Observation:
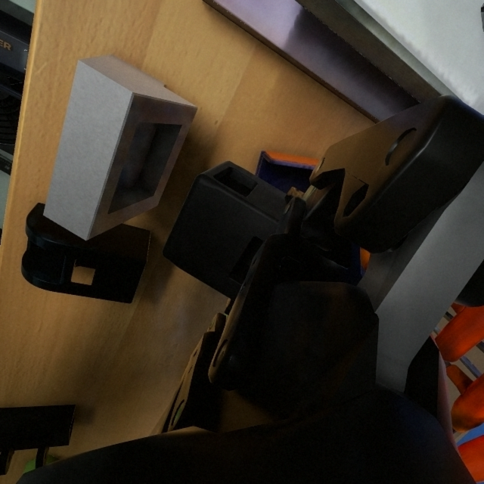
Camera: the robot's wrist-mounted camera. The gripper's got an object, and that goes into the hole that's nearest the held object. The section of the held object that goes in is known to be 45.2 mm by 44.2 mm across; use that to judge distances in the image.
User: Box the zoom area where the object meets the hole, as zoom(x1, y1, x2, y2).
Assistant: zoom(30, 60, 290, 320)
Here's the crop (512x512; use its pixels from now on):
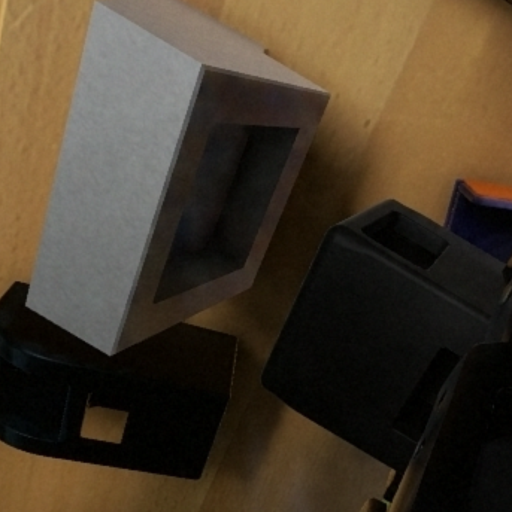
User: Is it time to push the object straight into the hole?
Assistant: No. Turn the object 2.4° clockwise, as seen from its tail end. Shift the object 4.1 mm up in the image and 6.0 mm away from the camera. Then push it straight in.
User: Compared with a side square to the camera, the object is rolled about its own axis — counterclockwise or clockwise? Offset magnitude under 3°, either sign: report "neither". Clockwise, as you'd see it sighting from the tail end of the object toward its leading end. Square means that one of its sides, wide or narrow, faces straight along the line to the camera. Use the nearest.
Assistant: Counterclockwise
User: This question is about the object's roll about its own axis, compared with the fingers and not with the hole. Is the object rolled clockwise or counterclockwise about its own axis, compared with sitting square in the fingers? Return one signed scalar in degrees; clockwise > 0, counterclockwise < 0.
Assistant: -1.0
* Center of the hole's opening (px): (231, 209)
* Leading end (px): (324, 283)
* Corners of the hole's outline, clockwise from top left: (213, 122), (300, 127), (243, 267), (151, 305)
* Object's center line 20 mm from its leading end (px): (392, 324)
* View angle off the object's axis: 78.7°
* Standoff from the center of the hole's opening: 32.0 mm
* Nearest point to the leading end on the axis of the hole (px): (336, 272)
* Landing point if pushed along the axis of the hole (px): (215, 218)
